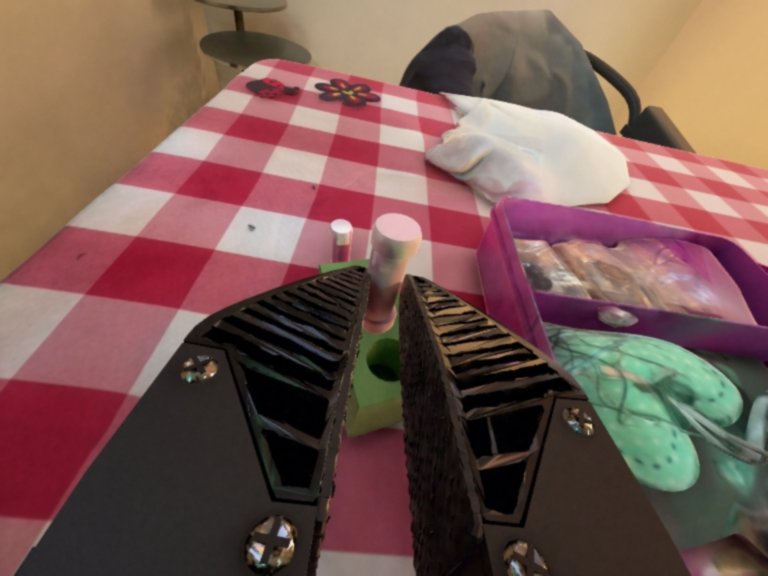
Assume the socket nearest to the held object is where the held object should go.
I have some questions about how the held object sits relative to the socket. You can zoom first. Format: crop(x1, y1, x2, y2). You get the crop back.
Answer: crop(290, 190, 540, 440)
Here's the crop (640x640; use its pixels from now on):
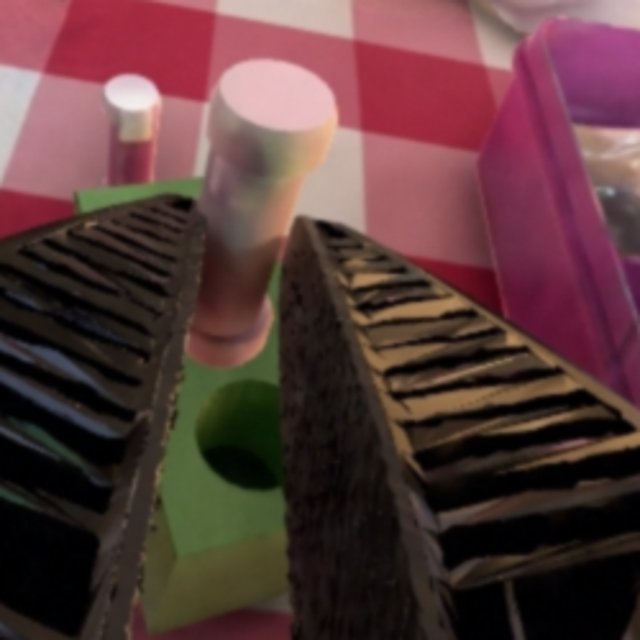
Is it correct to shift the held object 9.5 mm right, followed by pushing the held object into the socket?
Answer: No. Tilt the held object's tail end 3° toward the camera, pivoting on its bottom. Then make that move, and push it straight in.
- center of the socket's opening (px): (255,432)
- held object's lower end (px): (218,333)
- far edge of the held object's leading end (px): (232,299)
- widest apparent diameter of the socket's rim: 121 px
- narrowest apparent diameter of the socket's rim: 107 px
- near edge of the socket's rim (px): (237,487)
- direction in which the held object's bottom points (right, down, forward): [-0.17, 0.67, 0.73]
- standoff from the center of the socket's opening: 19.0 mm
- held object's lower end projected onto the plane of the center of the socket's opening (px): (199,401)
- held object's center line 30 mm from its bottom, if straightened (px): (263,176)
